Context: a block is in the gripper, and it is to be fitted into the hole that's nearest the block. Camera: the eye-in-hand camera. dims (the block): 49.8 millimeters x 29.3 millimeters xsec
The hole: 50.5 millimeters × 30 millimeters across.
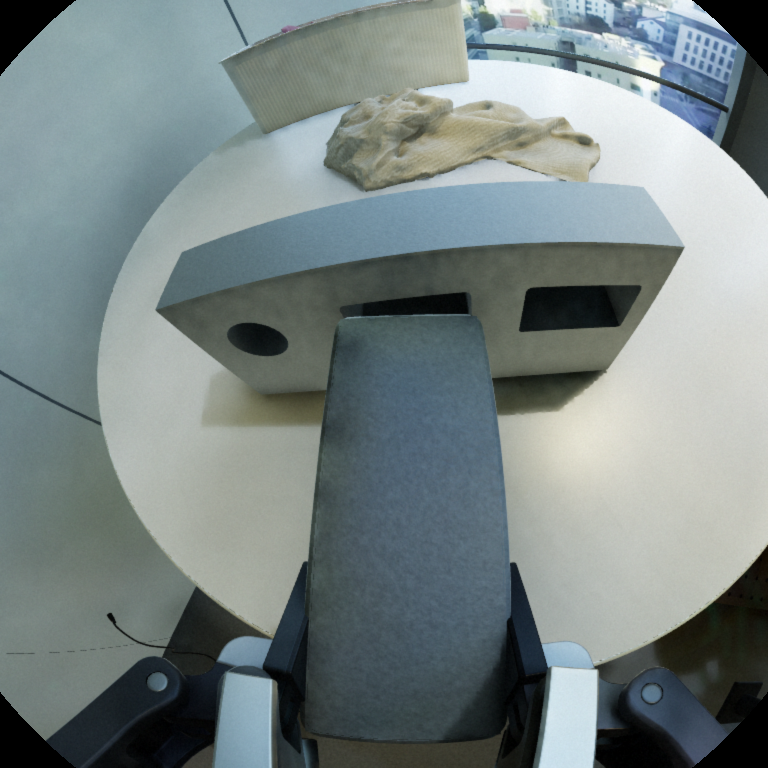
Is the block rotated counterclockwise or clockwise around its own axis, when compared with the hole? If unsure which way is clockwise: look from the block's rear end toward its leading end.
clockwise
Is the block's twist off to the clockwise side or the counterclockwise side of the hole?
clockwise
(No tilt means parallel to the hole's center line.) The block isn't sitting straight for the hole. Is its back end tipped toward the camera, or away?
Toward
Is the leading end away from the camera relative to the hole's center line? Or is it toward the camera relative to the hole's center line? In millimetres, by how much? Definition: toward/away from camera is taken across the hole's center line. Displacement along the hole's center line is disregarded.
toward, 6 mm
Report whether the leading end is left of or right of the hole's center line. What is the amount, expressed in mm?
0 mm
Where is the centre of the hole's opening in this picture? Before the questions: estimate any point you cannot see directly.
(409, 321)
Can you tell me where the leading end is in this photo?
(410, 339)
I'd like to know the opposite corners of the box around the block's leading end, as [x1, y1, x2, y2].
[342, 312, 476, 362]
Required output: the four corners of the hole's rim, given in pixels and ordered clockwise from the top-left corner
(337, 306), (471, 291), (472, 335), (359, 345)
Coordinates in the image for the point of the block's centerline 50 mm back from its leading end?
(410, 471)
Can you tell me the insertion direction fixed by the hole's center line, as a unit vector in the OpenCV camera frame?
[0.03, -0.91, 0.41]
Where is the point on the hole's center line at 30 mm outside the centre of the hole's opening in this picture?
(409, 389)
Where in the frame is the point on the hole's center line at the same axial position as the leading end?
(409, 347)
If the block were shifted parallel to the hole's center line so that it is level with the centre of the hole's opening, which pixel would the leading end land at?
(409, 312)
